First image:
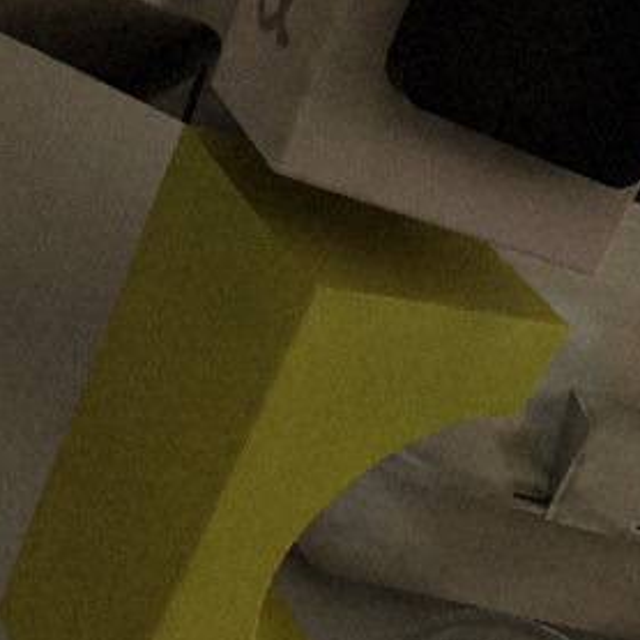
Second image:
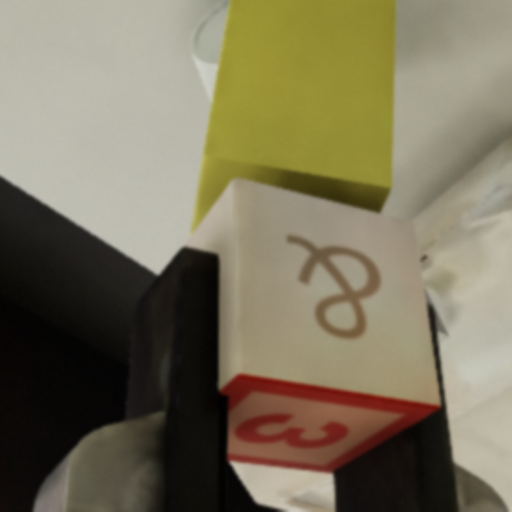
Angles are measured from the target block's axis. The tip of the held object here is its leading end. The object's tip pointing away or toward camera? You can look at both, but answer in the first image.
toward
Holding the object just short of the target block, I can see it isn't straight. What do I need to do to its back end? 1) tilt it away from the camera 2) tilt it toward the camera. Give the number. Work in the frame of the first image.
2
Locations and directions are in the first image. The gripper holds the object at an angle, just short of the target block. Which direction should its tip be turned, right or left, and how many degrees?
Left, 4 degrees
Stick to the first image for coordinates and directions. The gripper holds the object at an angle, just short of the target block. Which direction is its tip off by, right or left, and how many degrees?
Right, 4 degrees
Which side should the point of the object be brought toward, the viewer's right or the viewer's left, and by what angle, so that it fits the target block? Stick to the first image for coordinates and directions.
The viewer's left, 4°
